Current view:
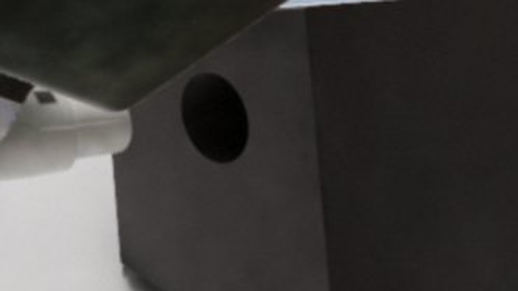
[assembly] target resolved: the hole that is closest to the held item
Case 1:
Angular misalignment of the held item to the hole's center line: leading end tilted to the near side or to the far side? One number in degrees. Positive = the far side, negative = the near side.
-1

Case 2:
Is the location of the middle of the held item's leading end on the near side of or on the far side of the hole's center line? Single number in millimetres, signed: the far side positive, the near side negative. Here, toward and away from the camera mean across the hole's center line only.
-0.7

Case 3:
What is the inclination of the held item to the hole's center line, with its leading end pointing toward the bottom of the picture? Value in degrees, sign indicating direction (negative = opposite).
1

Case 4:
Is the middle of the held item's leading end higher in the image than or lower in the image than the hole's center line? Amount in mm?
Higher, 1.8 mm

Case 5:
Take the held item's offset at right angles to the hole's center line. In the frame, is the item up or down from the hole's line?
It's up from the line in the frame.
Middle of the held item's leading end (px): (116, 121)
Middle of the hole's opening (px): (212, 117)
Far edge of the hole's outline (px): (182, 120)
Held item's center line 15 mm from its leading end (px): (53, 128)
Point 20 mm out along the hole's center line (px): (136, 127)
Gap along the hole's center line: 25.1 mm
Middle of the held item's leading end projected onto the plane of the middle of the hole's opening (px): (212, 108)
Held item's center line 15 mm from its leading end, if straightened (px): (53, 129)
